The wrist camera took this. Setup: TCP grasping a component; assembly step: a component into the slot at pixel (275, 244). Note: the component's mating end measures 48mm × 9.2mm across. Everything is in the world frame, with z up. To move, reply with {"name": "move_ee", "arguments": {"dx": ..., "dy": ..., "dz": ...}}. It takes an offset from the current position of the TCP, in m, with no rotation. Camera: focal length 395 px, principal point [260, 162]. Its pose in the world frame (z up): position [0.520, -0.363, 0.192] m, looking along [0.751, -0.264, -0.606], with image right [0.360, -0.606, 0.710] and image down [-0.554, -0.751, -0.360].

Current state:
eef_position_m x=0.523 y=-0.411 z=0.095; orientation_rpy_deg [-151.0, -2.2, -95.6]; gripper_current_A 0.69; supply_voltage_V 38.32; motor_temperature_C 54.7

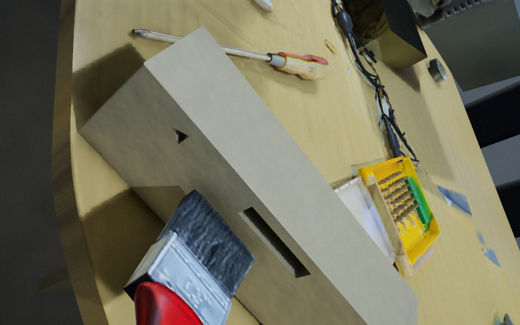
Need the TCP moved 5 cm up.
{"name": "move_ee", "arguments": {"dx": 0.000, "dy": 0.000, "dz": 0.050}}
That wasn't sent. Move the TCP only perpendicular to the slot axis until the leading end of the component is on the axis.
{"name": "move_ee", "arguments": {"dx": 0.000, "dy": -0.024, "dz": 0.015}}
